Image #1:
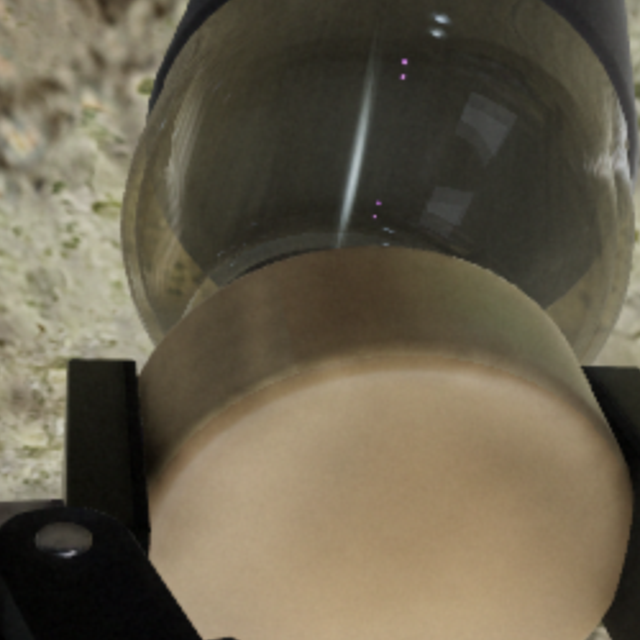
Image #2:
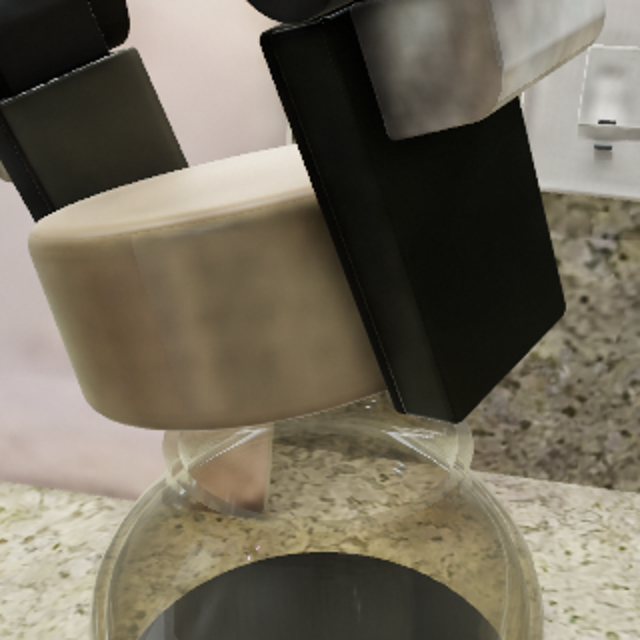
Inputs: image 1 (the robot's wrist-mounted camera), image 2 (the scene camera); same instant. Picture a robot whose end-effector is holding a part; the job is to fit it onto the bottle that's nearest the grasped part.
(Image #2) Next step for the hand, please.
Tilt the part's back end 12° right and 7° towards the camera, pivoting on its leading end. Move the part 3.5 mm right and 1.2 mm away from the camera. Then slide it straight on.
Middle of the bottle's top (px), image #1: x=344, y=378
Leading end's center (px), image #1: x=349, y=434
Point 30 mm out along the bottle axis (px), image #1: x=313, y=557
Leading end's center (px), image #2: x=292, y=343
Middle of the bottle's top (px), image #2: x=320, y=431
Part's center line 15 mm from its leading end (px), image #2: x=262, y=224
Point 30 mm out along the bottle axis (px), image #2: x=320, y=213
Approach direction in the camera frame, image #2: [-0.04, 0.87, 0.48]
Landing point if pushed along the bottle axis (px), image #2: x=294, y=437
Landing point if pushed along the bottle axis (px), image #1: x=361, y=358
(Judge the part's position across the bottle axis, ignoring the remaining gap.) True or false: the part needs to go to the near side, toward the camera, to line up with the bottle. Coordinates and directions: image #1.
False
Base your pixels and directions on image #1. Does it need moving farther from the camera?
Yes.
